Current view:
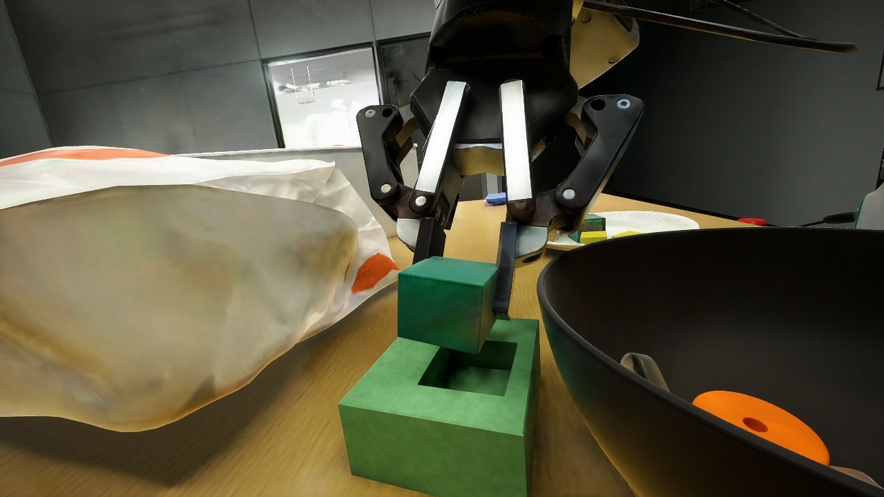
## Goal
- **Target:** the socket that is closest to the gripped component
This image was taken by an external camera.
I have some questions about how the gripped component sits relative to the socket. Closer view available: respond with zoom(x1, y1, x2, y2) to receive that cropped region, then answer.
zoom(330, 230, 560, 460)
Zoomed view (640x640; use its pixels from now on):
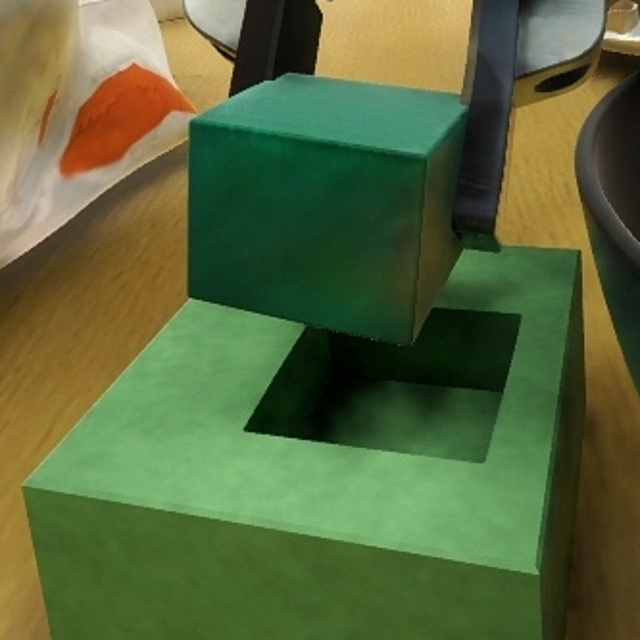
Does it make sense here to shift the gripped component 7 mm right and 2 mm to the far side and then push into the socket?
Not yet. Swing the gripped component's back end 9 degrees left and 3 degrees to the near side, pivoting on its bottom. Then make that move, and guide it straight in.
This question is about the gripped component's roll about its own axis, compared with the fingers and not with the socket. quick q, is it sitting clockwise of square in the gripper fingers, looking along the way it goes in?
yes
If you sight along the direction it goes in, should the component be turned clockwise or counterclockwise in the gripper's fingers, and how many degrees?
Counterclockwise, 3 degrees
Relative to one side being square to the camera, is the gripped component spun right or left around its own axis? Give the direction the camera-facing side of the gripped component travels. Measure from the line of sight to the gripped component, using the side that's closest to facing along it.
Left
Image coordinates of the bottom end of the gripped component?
(335, 271)
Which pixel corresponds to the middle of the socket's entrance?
(392, 368)
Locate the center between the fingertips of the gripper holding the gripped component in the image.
(360, 230)
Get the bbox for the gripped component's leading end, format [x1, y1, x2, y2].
[183, 215, 464, 350]
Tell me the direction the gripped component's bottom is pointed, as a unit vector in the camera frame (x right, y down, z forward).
[-0.06, 0.98, 0.18]
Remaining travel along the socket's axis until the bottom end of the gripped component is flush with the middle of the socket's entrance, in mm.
17 mm
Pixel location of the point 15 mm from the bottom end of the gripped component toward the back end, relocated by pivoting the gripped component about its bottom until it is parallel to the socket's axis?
(325, 172)
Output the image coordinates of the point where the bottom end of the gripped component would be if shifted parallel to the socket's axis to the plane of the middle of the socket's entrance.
(346, 378)
